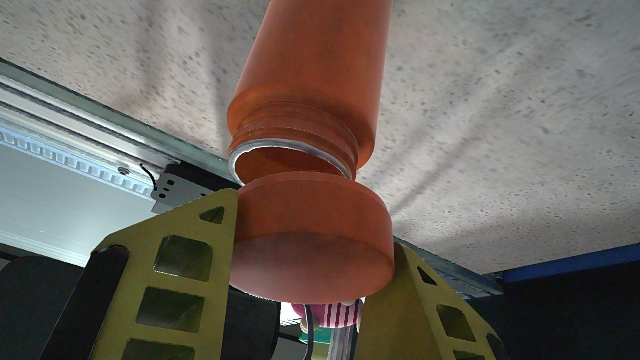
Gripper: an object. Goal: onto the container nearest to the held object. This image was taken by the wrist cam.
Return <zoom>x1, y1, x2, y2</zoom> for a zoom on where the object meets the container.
<zoom>160, 40, 480, 360</zoom>
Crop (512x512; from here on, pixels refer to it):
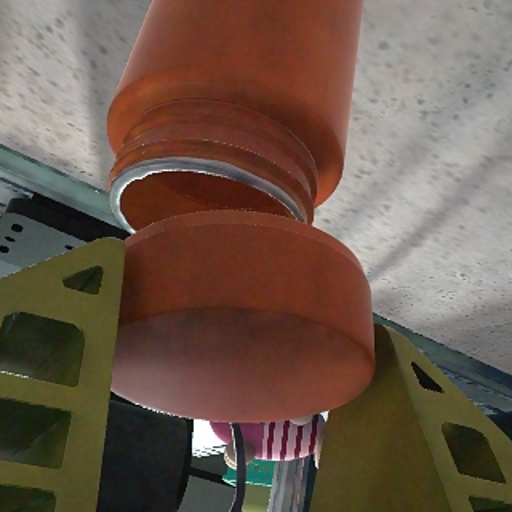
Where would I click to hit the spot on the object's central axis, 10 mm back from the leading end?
(234, 334)
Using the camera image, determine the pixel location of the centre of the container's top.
(206, 224)
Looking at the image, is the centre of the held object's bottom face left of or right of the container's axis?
right
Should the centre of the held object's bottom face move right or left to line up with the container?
left
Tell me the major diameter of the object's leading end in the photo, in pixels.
259
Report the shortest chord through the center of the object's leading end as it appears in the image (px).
134
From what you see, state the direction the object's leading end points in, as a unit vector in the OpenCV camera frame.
[0.03, -0.80, 0.60]
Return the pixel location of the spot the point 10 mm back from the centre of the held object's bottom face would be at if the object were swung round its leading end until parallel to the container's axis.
(226, 335)
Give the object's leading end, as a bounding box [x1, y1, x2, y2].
[107, 209, 365, 344]
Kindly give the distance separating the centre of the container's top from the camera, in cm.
12.9 cm
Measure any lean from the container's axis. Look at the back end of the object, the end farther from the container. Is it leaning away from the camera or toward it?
Toward it
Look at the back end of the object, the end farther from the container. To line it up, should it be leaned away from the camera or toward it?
Away
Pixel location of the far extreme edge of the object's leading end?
(222, 343)
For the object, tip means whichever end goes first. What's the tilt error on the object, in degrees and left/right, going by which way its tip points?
8° left
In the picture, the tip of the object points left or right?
left
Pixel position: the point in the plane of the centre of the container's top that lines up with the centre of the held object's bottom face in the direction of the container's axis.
(247, 234)
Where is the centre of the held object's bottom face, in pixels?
(236, 287)
